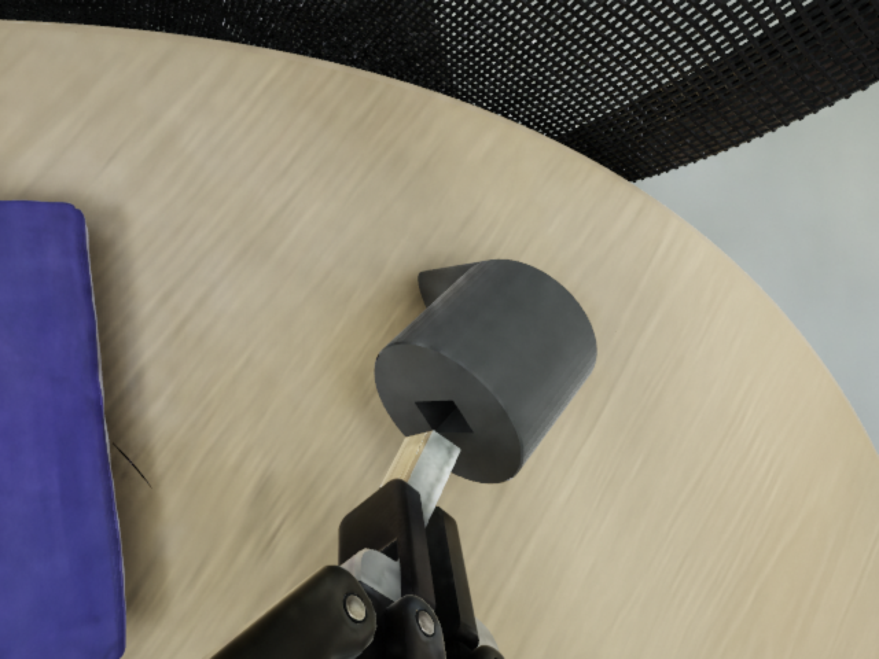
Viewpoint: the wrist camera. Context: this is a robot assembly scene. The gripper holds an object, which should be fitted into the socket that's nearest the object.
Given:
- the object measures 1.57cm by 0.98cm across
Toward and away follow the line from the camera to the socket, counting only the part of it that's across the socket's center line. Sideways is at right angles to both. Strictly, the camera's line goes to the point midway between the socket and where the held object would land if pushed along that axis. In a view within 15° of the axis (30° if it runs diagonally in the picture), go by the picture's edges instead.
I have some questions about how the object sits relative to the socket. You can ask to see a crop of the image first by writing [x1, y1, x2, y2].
[370, 350, 530, 510]
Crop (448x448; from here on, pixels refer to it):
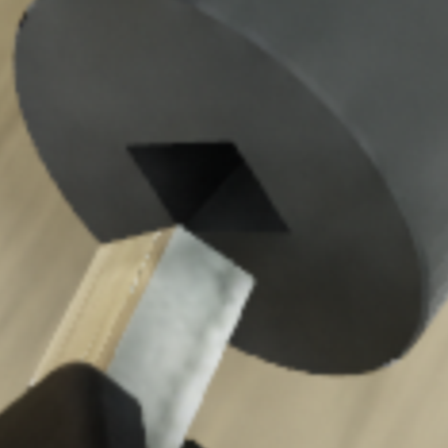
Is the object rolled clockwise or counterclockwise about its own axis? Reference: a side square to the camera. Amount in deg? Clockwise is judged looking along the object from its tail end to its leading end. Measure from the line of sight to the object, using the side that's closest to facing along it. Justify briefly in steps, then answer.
Across its leading end, its midline runs from [139, 231] to [213, 285]
Square to the camera, that would run from [132, 237] to [221, 281]
So it's rolled about 24° clockwise
Answer: Clockwise, 24°
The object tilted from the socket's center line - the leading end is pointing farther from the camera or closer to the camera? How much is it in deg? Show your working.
If it were straight, the object would be seen about 62° from end-on
It's seen about 68° from end-on
Its tail end leans 68 - 62 = 6° farther from the camera, so its leading end points closer to the camera
Answer: Closer, 6°
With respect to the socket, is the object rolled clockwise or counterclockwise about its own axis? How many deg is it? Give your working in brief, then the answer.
Across its leading end, its midline runs from [139, 231] to [213, 285]
Matched to the socket, that would run from [145, 231] to [207, 286]
So it's rolled about 12° counterclockwise
Answer: Counterclockwise, 12°
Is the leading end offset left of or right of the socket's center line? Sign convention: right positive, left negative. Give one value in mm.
2.5
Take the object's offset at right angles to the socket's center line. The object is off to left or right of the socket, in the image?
Right
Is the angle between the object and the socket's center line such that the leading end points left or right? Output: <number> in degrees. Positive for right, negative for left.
-15
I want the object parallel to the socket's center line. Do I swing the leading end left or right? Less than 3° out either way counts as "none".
Right
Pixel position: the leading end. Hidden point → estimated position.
[176, 259]
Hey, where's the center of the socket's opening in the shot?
[205, 188]
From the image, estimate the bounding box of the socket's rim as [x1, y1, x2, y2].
[124, 140, 291, 233]
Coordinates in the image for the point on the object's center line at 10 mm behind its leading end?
[134, 347]
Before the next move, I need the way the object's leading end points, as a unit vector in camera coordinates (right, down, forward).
[0.40, -0.76, 0.51]
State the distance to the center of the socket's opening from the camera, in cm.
18.3 cm
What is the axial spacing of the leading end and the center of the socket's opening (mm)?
8.3 mm
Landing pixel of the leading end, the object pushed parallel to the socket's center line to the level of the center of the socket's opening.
[224, 204]
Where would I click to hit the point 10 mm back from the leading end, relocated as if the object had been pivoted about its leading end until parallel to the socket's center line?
[115, 329]
